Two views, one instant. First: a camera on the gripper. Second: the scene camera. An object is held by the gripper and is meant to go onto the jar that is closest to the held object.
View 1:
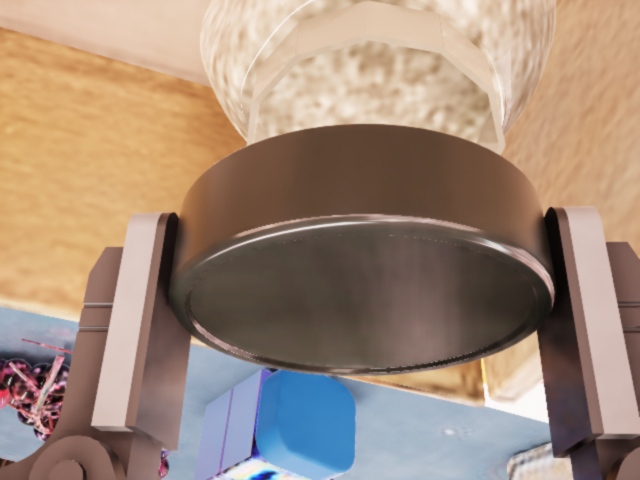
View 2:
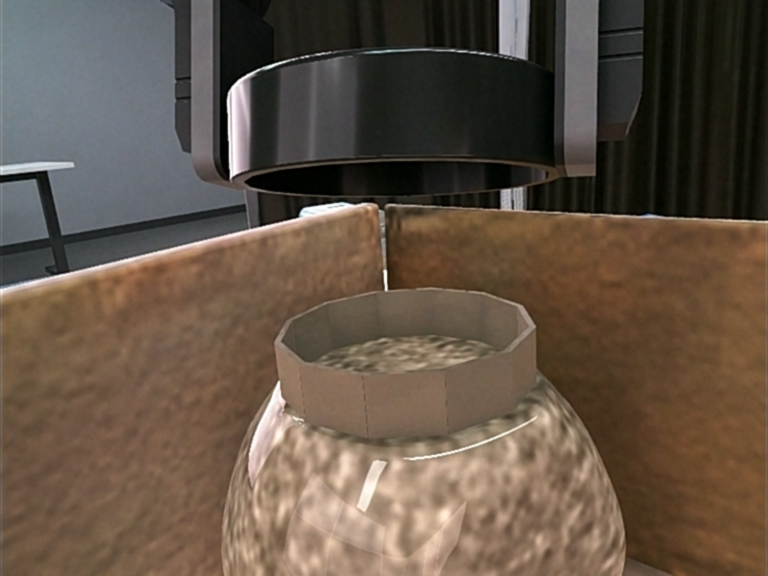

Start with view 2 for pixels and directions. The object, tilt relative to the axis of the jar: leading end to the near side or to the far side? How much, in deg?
13 degrees to the near side
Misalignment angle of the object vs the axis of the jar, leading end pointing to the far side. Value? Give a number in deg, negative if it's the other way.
-13
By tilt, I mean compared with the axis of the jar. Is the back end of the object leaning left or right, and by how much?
Right, 3°
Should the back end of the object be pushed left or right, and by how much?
Left, 3°
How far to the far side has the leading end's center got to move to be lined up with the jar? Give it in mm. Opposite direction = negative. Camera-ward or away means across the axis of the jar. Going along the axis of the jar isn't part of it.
7.6
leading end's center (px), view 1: [358, 236]
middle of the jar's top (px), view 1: [372, 151]
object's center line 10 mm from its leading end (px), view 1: [359, 284]
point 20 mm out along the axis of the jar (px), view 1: [373, 213]
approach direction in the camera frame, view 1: [0.05, -0.74, 0.67]
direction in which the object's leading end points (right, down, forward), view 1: [0.02, -0.87, 0.49]
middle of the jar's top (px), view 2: [403, 322]
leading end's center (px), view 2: [396, 182]
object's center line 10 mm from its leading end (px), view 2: [395, 132]
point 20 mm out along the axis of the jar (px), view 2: [397, 237]
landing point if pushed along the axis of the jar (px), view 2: [406, 334]
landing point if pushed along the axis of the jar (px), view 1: [359, 126]
